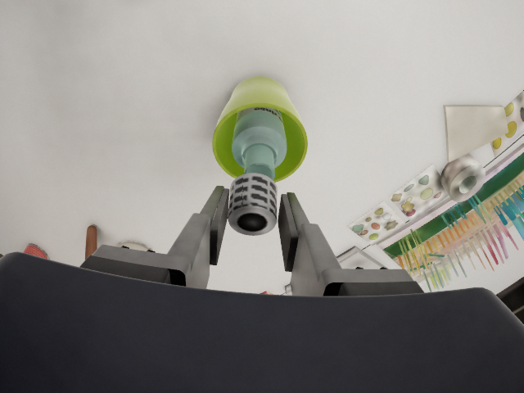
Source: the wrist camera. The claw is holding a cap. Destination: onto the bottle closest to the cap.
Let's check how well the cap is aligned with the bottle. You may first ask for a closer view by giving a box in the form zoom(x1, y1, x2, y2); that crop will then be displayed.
zoom(190, 140, 320, 270)
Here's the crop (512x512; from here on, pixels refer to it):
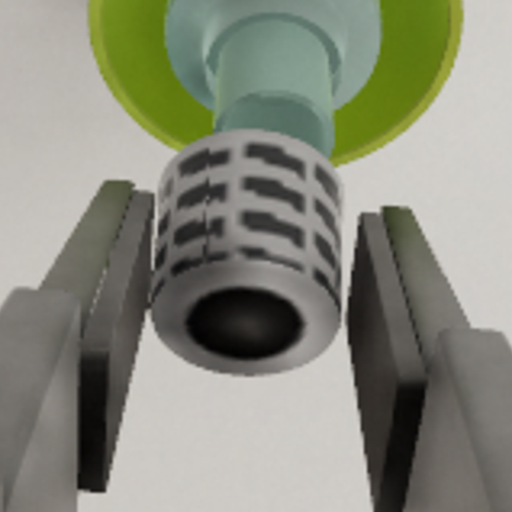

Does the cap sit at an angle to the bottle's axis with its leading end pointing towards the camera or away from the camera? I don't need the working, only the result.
towards

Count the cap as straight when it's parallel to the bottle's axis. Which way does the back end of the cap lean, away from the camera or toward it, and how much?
Away from the camera, 5 degrees.

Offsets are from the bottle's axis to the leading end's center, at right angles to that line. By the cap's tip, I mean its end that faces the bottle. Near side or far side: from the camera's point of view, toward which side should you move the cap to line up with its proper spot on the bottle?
Far side

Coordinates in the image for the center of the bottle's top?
(273, 139)

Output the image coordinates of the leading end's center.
(250, 199)

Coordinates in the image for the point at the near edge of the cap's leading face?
(251, 129)

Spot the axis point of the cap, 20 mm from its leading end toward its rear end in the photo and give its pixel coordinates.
(245, 306)

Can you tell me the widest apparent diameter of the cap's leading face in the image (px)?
187 px

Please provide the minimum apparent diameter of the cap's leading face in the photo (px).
132 px

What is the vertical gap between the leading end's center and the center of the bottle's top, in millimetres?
20.9 mm

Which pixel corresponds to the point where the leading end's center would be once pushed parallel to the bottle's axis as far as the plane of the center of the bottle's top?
(253, 115)
